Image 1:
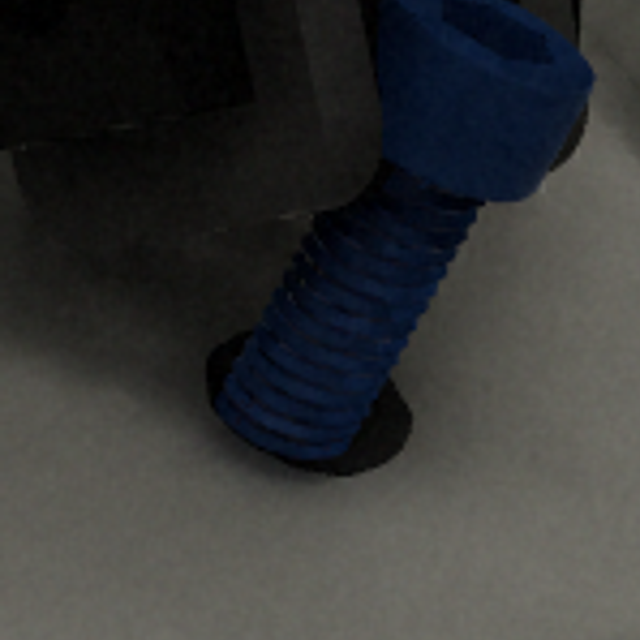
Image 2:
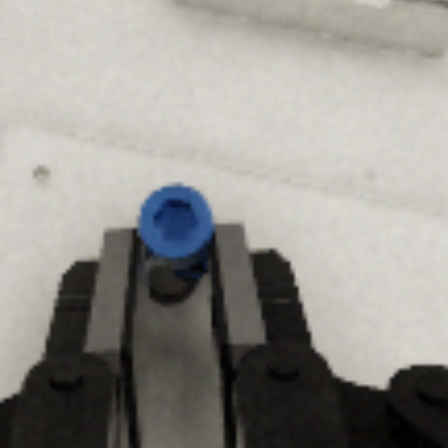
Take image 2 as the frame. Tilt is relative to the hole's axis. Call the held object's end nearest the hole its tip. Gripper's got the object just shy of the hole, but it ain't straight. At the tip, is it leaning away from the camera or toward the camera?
Away
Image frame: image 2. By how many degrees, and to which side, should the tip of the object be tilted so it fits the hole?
10° to the left
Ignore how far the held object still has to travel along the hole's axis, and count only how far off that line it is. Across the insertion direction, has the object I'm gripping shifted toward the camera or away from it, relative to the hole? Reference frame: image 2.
It has shifted away from the camera.
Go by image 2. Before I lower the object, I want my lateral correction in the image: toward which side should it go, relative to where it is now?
The left.
